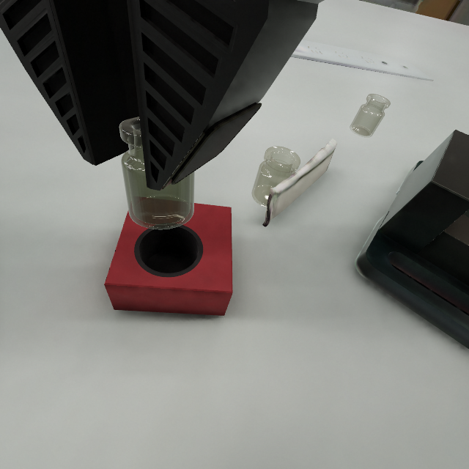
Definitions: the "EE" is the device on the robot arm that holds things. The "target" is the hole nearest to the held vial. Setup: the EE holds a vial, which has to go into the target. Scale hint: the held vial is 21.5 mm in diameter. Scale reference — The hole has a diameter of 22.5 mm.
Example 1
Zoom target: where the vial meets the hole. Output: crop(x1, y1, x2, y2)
crop(90, 130, 250, 290)
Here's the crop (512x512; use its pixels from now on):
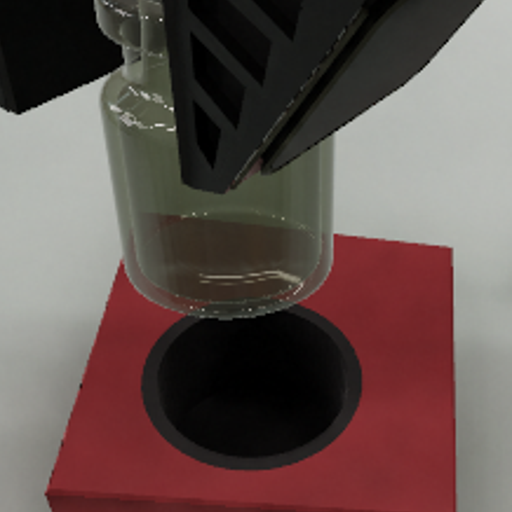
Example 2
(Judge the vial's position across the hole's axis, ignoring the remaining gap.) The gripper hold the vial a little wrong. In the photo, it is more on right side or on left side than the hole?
Left side
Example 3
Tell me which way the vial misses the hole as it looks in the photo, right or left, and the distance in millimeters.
Left, 2 millimeters
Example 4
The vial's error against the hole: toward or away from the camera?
Away
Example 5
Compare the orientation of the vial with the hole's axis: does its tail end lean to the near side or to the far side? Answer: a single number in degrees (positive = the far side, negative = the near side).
13
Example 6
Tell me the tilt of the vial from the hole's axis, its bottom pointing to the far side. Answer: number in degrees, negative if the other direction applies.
-13
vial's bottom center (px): (231, 261)
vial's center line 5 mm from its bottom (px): (229, 221)
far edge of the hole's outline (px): (252, 306)
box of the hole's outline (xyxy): [157, 307, 348, 457]
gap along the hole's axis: 17 mm
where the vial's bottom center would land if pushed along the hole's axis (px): (235, 356)
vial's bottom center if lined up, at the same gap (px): (253, 283)
